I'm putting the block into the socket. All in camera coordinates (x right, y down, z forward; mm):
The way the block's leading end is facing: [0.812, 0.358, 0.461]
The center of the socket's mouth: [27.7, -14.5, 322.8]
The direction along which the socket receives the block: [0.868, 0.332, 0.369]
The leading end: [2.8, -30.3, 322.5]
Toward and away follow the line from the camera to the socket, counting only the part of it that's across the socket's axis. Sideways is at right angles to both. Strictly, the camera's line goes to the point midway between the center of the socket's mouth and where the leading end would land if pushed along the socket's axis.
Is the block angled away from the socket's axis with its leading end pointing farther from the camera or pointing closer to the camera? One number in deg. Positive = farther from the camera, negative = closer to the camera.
5.5
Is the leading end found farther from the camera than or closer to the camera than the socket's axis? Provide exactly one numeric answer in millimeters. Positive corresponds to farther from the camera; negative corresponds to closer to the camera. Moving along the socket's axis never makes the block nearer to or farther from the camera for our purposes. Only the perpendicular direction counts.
10.9
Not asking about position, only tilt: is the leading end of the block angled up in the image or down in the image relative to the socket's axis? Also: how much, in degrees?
Down, 3.0°
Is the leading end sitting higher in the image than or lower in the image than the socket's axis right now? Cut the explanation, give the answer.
Higher
